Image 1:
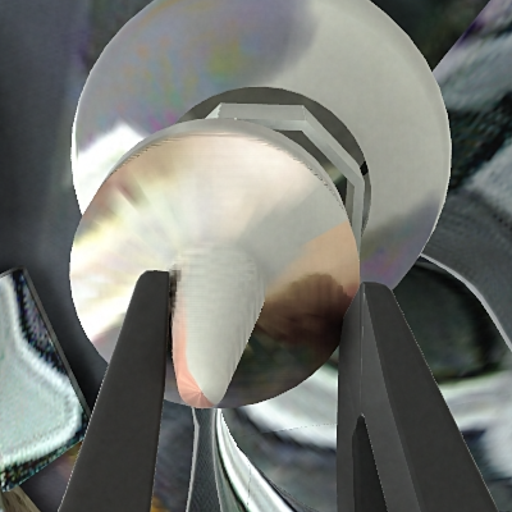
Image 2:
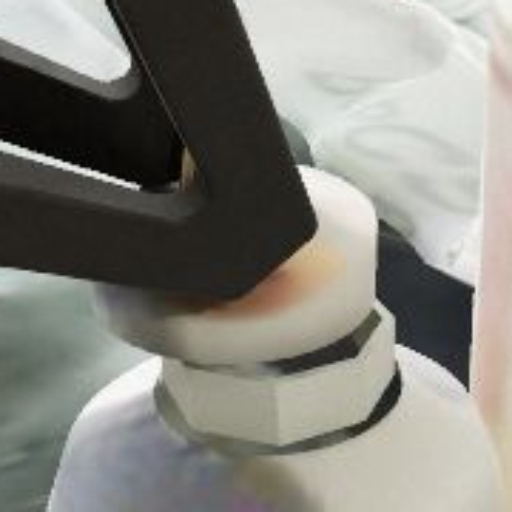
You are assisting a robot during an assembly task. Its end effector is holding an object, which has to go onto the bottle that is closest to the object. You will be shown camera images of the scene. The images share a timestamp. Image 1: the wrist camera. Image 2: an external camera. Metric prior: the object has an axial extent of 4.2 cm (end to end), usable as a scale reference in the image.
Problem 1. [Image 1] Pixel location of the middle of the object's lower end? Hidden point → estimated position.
(218,245)
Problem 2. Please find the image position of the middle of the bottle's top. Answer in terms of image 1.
(258,220)
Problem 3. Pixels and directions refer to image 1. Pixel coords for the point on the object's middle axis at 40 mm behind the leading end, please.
(202,383)
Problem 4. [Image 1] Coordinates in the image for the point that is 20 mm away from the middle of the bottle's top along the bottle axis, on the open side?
(257,275)
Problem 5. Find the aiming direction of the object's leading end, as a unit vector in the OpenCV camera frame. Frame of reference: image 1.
[0.02, -0.29, 0.96]
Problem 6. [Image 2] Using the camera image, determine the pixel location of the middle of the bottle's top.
(278,319)
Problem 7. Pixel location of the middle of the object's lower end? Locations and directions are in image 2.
(239,294)
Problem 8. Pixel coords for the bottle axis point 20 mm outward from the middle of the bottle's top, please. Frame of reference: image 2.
(270,191)
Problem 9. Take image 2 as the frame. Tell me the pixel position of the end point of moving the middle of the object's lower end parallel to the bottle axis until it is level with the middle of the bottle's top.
(240,305)
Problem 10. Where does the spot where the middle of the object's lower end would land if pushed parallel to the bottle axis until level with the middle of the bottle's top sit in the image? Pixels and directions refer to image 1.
(218,241)
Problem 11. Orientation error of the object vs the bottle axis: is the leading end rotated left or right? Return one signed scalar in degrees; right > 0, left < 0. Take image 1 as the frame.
0
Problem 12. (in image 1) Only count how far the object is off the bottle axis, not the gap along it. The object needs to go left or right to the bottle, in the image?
Right
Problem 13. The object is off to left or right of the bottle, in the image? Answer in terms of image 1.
Left
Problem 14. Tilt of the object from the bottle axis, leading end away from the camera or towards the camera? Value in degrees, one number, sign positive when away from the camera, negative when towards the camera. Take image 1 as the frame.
+1
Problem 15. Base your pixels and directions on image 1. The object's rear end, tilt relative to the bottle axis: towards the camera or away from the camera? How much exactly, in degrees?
Towards, 1 degree
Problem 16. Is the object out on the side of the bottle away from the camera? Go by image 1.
Yes
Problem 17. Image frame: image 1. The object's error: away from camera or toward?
Away from the camera.
